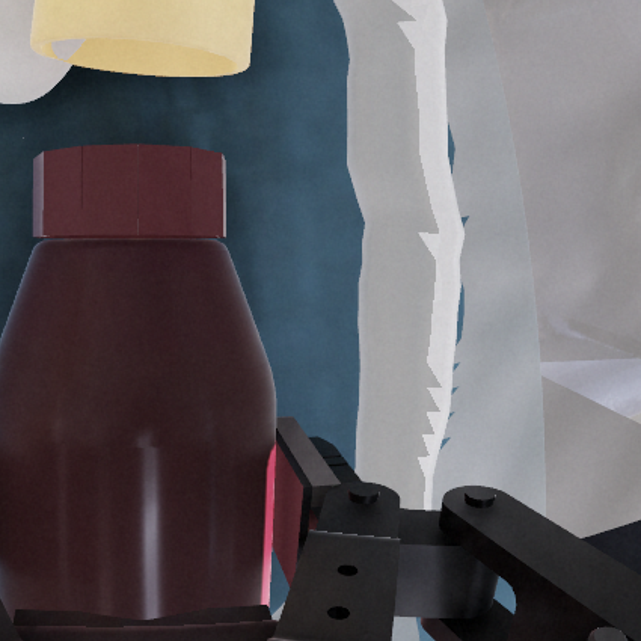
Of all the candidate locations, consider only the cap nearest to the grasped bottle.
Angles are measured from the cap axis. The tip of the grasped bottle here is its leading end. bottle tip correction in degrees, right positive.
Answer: 5
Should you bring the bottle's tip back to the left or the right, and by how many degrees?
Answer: The right, 5°
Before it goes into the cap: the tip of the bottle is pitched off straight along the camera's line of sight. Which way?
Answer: Away from the lens
